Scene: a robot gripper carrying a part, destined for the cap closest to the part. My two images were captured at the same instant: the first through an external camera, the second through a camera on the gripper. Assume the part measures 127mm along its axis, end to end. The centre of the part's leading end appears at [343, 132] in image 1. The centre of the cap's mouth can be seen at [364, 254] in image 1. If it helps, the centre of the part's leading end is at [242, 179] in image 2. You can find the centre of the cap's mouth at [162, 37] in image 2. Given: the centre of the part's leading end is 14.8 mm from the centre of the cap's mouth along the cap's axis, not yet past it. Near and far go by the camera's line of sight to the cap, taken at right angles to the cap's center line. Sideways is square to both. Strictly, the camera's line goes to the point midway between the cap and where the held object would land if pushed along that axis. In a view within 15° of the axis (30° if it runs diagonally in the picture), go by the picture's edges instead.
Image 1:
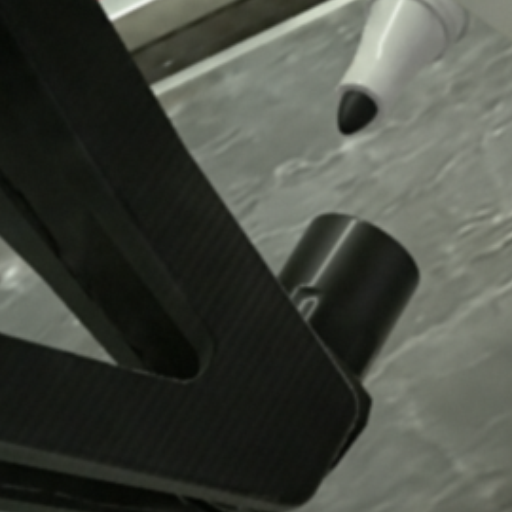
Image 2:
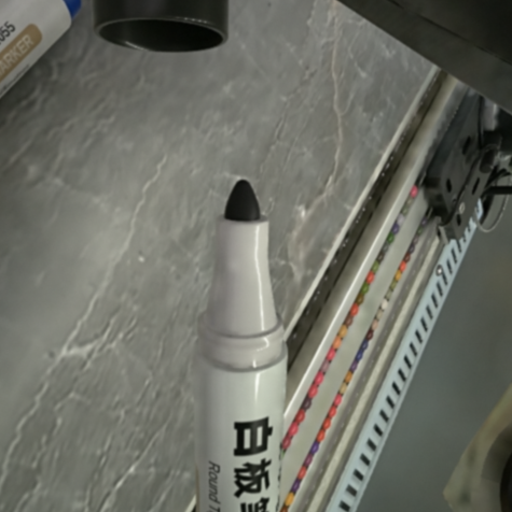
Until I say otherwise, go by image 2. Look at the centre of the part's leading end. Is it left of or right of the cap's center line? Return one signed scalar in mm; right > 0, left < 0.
9.3

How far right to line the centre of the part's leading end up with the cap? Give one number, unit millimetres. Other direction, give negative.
-9.3

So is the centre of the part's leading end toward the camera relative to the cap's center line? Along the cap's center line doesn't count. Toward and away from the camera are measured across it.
no
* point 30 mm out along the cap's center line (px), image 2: [167, 306]

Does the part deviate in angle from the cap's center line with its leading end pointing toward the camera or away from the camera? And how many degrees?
toward, 6 degrees

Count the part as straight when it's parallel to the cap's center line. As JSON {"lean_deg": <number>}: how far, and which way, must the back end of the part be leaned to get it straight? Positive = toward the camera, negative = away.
{"lean_deg": 6}
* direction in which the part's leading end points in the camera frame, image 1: [-0.37, 0.75, -0.54]
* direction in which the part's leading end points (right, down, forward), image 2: [0.01, -0.94, -0.35]

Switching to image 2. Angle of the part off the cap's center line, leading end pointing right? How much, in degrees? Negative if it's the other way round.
-1

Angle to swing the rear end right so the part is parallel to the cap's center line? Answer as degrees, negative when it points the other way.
-1
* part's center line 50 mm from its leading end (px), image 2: [237, 486]
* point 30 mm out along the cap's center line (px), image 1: [475, 67]
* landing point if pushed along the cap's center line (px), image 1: [284, 225]
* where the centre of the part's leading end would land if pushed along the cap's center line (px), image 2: [245, 50]
